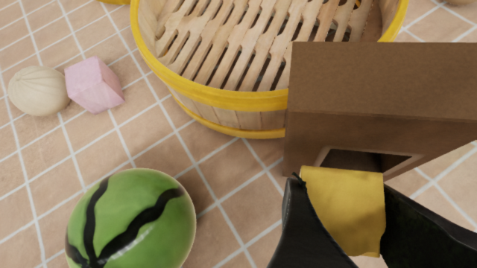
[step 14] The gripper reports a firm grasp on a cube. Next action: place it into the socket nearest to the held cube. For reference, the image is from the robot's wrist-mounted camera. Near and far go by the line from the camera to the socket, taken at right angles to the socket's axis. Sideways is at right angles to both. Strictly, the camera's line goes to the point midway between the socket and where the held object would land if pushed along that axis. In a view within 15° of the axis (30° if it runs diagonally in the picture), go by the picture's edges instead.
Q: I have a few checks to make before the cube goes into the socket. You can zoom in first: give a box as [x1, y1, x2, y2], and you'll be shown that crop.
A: [220, 18, 470, 268]
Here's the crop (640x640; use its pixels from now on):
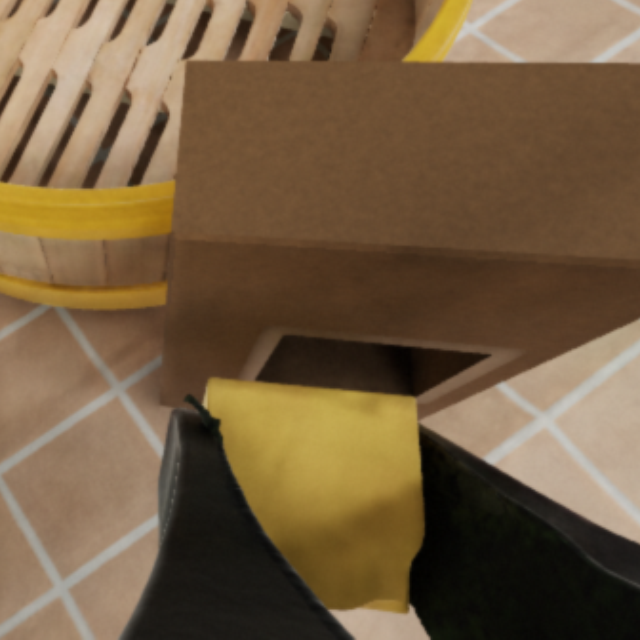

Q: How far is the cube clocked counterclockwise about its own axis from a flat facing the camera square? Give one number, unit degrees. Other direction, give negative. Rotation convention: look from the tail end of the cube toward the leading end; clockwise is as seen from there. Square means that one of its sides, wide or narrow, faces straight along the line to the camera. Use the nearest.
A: -9

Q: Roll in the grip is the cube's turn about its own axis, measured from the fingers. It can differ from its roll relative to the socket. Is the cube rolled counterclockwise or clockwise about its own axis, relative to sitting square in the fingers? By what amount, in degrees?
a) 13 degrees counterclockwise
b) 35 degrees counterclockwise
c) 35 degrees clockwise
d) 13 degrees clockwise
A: a

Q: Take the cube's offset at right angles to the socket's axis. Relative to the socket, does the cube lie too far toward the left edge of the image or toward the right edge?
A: It lies too far toward the left edge.

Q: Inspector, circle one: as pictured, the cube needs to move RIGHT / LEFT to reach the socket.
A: Right

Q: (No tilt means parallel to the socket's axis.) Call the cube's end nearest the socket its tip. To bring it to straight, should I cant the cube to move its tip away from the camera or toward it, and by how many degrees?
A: Tip away from the camera, 4°

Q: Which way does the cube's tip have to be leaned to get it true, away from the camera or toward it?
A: Away

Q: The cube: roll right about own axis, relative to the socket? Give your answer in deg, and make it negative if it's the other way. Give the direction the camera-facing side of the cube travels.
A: -2

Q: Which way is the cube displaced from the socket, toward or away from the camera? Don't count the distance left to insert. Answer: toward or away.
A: toward

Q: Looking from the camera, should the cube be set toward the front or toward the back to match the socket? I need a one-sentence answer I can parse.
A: It should be set toward the back.

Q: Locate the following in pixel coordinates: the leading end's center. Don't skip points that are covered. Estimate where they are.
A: (292, 401)

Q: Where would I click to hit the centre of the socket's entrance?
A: (355, 369)

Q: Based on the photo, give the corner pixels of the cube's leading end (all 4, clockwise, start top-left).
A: (208, 376), (418, 395), (361, 421), (202, 405)

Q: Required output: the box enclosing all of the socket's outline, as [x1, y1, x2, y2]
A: [253, 334, 495, 398]

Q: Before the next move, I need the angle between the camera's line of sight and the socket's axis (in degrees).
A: 74

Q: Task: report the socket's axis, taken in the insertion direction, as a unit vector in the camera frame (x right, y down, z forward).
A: [0.15, -0.92, 0.35]

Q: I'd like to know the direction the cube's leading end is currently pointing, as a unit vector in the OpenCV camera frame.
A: [0.13, -0.95, 0.29]

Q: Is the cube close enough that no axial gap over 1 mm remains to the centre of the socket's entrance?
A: No

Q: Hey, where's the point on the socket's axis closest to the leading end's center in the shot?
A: (356, 419)

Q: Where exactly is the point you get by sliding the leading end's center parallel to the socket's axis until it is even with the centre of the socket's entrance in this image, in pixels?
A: (292, 349)

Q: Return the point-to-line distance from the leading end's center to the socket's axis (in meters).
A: 0.018
